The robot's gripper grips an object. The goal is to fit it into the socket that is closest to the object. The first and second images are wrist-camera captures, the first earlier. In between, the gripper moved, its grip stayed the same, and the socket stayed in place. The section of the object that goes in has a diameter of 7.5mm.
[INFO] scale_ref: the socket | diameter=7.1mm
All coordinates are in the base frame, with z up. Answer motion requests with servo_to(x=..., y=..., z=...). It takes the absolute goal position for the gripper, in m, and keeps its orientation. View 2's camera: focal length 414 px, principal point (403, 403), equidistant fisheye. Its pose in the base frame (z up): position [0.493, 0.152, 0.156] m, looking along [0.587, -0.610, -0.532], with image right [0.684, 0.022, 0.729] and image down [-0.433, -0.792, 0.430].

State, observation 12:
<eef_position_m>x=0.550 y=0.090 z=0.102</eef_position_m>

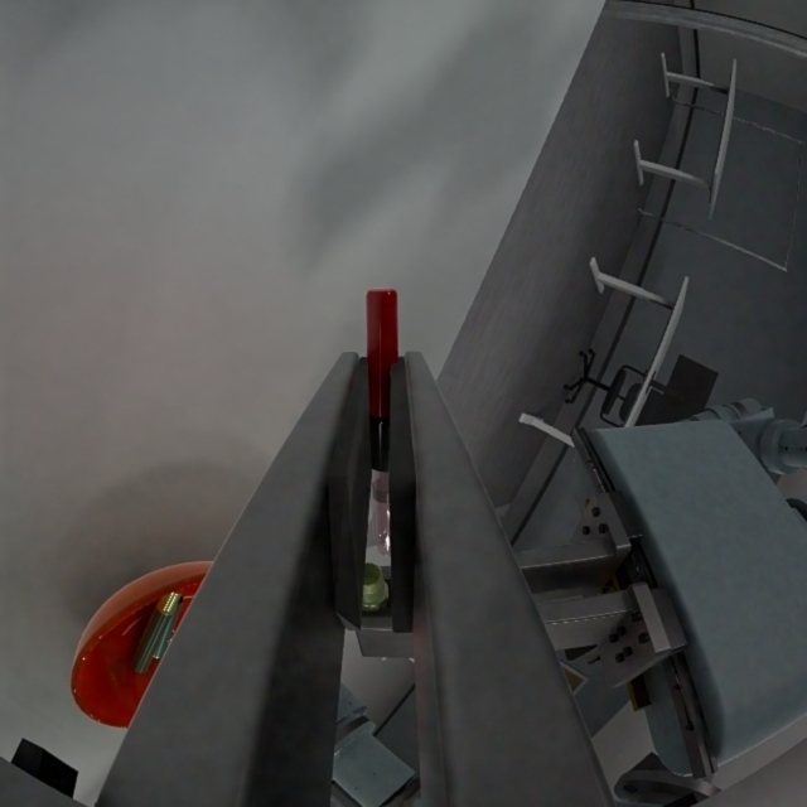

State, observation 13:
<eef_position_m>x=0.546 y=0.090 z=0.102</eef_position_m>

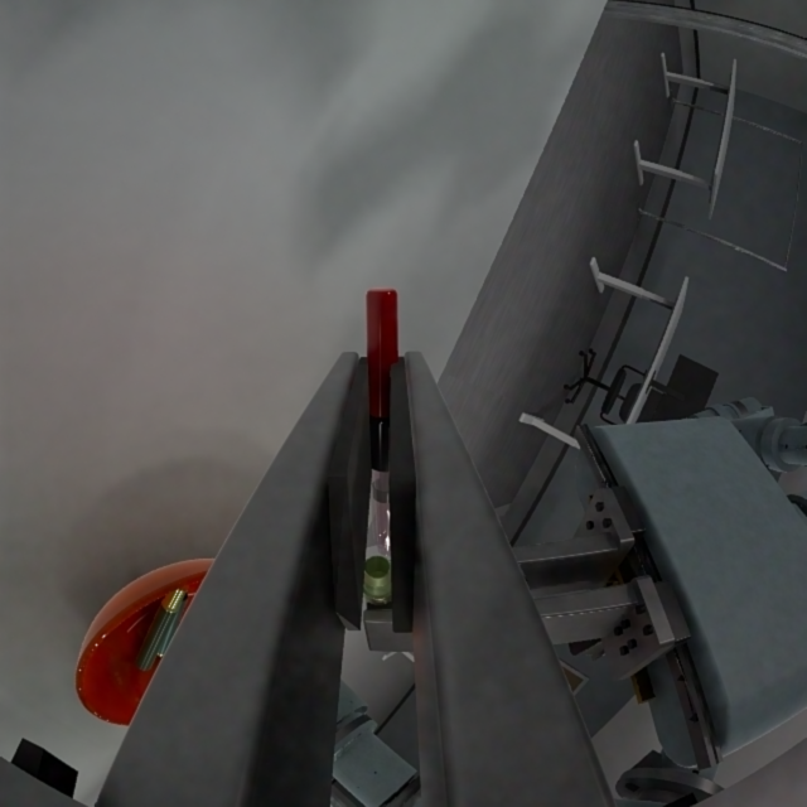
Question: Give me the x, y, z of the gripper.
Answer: x=0.546 y=0.090 z=0.102
